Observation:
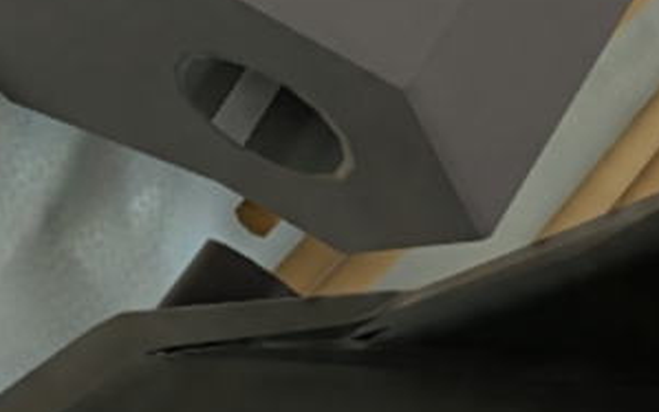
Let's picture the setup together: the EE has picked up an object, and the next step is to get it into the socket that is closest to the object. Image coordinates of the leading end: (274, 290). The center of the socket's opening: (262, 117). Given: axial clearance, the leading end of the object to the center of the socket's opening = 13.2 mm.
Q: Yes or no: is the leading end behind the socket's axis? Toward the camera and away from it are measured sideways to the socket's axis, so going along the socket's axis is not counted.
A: No
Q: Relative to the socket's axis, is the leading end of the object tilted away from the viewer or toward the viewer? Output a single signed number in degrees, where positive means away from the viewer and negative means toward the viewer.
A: -12
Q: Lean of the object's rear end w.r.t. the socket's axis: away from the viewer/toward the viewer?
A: Away
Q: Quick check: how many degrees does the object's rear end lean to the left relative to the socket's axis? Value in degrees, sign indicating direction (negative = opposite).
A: +5
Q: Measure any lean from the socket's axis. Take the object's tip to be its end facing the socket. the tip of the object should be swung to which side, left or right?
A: left
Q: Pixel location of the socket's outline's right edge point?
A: (343, 167)
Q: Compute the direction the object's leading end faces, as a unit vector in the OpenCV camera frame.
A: [0.62, -0.78, 0.12]
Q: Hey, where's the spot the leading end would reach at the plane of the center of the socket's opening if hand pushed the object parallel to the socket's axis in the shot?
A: (378, 125)
